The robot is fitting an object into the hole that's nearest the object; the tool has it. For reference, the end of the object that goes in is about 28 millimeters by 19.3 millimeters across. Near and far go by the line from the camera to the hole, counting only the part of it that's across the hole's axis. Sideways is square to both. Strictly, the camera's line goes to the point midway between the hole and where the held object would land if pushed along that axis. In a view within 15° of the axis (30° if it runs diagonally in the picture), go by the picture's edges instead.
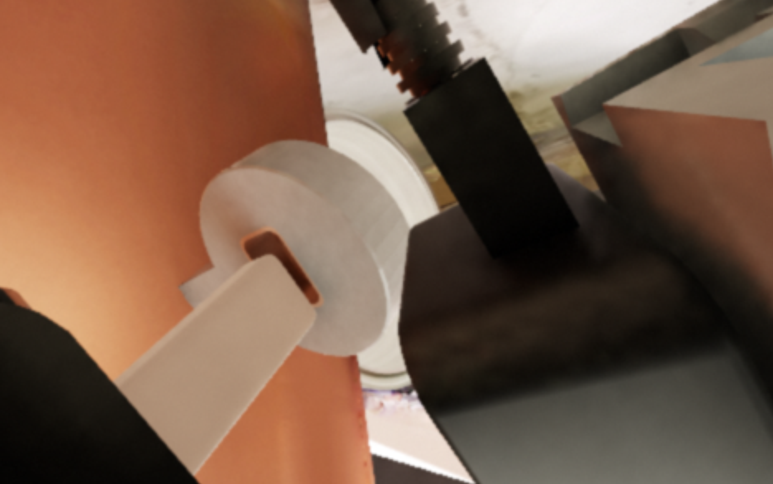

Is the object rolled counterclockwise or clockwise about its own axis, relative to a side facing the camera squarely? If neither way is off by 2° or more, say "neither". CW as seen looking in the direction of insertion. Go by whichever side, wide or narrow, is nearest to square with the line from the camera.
Clockwise
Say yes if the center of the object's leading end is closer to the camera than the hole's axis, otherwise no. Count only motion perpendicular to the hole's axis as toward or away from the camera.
No
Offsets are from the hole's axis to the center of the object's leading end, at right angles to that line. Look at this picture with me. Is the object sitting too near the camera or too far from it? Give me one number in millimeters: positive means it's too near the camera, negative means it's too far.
-2 mm
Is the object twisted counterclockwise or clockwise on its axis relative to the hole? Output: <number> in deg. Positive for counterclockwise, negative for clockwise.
2
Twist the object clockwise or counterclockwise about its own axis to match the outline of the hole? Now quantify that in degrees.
Clockwise, 2°
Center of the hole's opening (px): (279, 271)
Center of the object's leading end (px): (283, 286)
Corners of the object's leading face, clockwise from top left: (248, 262), (275, 250), (321, 313), (290, 318)
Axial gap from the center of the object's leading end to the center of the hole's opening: 2 mm
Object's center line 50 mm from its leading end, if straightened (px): (174, 402)
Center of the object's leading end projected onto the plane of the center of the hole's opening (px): (287, 283)
